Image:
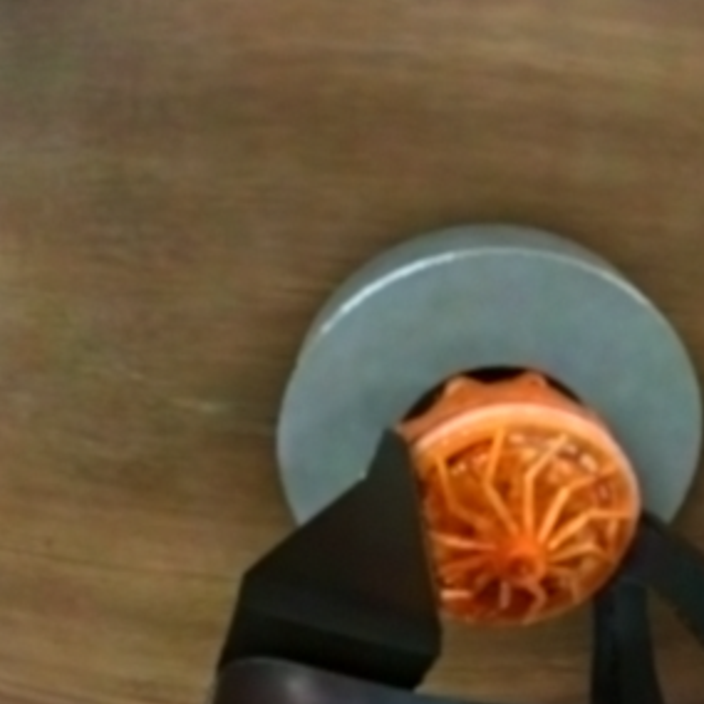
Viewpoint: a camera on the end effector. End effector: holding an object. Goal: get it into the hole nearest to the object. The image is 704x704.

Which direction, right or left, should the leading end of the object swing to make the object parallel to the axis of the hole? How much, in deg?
0°
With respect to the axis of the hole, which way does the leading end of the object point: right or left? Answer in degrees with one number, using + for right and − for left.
0
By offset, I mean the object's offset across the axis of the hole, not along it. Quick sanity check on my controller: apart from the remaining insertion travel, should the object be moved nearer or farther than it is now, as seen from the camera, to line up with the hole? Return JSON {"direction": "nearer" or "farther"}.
{"direction": "farther"}
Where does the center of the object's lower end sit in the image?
(498, 470)
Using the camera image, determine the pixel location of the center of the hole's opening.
(496, 461)
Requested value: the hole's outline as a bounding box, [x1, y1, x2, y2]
[391, 366, 598, 544]
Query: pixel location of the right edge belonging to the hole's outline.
(597, 437)
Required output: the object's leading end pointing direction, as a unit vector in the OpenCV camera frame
[-0.15, -0.32, 0.94]
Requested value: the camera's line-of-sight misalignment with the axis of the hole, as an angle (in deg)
32°
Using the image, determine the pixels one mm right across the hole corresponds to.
4.0
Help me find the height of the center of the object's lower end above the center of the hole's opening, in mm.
19 mm
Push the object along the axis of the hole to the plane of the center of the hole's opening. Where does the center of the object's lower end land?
(488, 430)
